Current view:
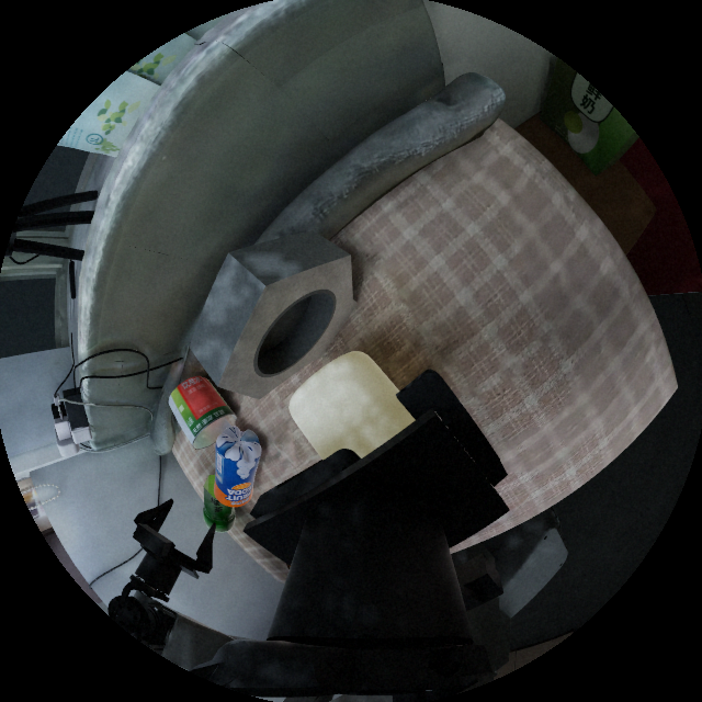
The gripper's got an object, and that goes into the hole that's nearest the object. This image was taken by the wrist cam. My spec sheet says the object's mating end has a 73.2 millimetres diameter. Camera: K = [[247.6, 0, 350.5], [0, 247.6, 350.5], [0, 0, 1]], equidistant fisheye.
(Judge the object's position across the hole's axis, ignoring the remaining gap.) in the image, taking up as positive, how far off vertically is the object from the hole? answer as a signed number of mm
-10.1 mm
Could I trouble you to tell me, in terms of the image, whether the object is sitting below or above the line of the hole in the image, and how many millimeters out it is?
Below, 10.1 mm
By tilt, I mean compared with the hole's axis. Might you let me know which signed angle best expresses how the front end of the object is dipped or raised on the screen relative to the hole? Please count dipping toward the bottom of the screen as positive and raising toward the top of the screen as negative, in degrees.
-10°
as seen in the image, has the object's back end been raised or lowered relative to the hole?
it's been lowered.
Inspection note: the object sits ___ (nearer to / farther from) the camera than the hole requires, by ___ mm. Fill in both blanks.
Farther from, 5.6 mm
